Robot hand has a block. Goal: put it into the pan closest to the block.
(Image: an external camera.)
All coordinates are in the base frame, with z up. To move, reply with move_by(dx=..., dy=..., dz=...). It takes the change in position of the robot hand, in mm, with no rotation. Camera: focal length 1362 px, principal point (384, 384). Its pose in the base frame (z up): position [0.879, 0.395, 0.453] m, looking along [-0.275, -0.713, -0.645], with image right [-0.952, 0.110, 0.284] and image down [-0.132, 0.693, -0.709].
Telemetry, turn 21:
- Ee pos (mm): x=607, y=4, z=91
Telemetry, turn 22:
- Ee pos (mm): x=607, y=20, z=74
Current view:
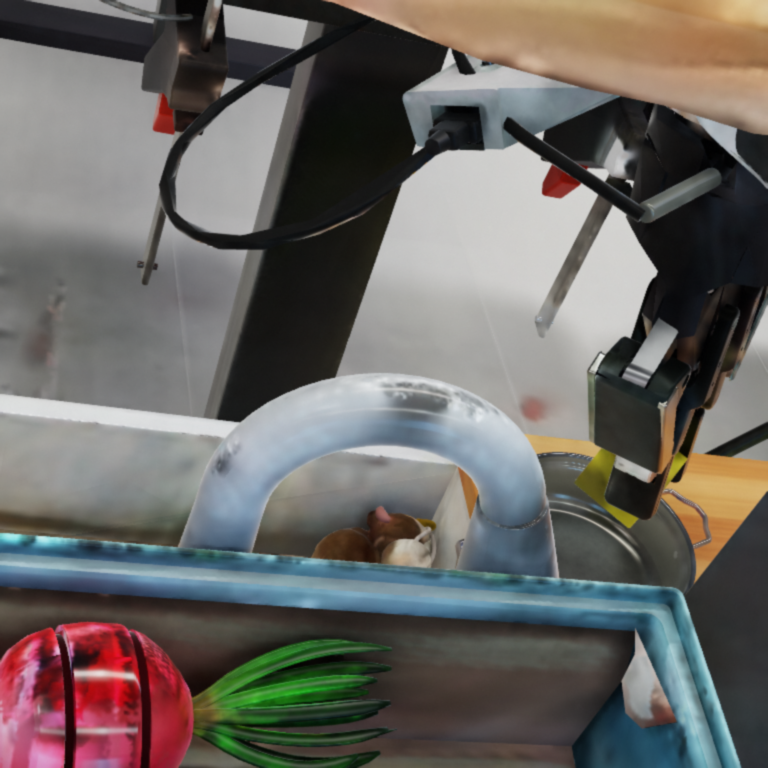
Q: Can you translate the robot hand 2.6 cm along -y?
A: move_by(dx=0, dy=-26, dz=0)

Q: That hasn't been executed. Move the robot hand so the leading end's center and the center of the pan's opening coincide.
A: move_by(dx=-6, dy=-5, dz=-34)
